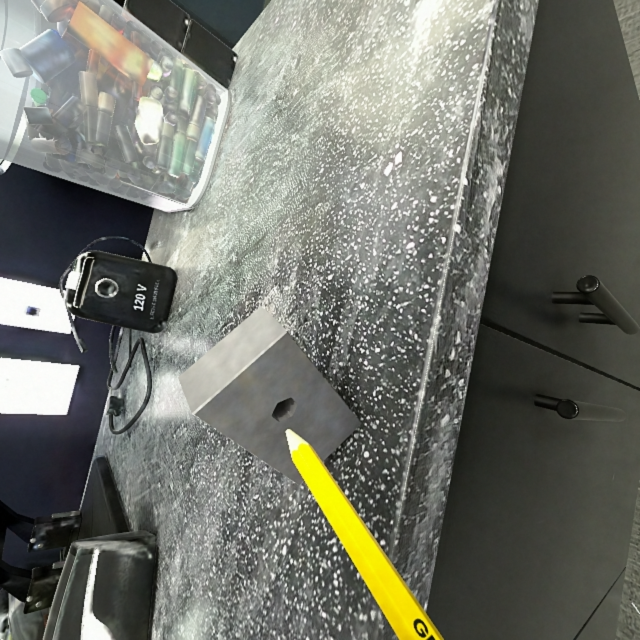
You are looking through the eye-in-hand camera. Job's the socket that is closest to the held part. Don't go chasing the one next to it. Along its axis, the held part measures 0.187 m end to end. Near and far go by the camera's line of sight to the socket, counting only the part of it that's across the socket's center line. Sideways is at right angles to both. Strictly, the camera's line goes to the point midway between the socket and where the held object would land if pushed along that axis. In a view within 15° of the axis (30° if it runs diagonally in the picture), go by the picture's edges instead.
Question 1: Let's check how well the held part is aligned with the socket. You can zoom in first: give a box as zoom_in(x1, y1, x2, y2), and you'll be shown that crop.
zoom_in(250, 360, 370, 480)
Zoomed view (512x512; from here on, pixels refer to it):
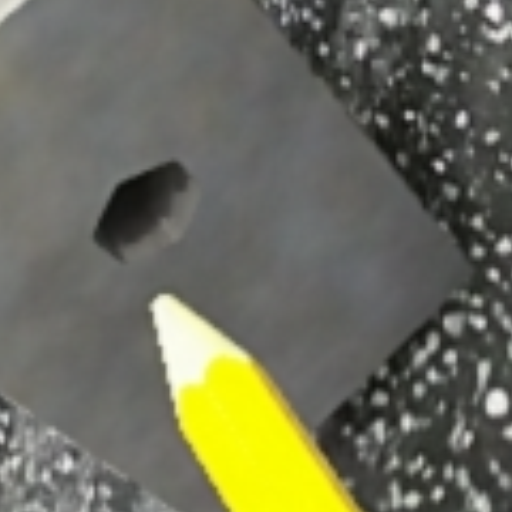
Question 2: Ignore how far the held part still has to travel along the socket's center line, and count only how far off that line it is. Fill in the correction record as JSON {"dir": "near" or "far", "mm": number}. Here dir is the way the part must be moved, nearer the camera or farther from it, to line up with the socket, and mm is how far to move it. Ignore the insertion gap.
{"dir": "far", "mm": 2.7}
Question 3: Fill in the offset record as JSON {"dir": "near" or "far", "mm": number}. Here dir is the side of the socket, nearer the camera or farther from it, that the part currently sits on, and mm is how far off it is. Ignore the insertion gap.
{"dir": "near", "mm": 2.7}
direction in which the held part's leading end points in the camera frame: [-0.50, -0.41, 0.76]
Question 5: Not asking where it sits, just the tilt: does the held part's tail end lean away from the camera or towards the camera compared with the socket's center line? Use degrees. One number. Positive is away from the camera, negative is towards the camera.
-1
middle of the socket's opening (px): [149, 212]
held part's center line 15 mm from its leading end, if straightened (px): [253, 435]
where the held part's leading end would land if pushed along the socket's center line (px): [105, 219]
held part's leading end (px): [160, 300]
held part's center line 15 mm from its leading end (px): [248, 437]
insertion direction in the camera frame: [-0.52, -0.41, 0.75]
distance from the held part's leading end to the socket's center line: 4.3 mm
